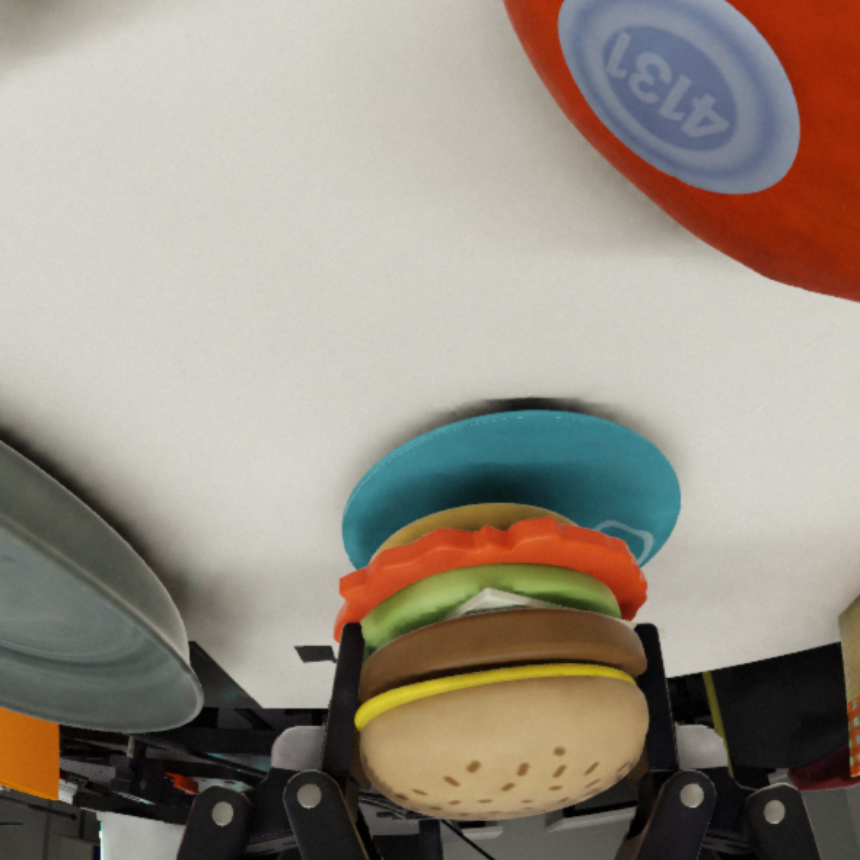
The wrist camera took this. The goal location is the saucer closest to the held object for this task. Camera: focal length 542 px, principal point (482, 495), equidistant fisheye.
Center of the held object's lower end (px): (481, 568)
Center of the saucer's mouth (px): (518, 539)
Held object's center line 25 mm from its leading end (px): (491, 651)
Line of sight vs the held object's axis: 57.2°
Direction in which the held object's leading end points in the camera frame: [-0.11, -0.75, 0.65]
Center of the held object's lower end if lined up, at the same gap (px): (523, 569)
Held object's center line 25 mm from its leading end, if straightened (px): (489, 653)
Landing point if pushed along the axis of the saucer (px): (477, 537)
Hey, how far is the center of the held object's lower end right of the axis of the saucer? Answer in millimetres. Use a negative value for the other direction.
-11.4
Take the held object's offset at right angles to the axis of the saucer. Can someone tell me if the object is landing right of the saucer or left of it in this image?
It's landing left of it.
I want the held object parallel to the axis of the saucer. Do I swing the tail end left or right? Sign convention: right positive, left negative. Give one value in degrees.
-1.3
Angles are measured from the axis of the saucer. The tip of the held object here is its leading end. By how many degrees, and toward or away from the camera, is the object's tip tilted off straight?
1.8 degrees, away from the camera.
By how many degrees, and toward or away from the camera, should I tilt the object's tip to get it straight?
1.8 degrees, toward the camera.
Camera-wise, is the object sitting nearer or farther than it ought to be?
nearer
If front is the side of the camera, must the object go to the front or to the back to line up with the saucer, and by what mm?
To the back, 3.7 mm.
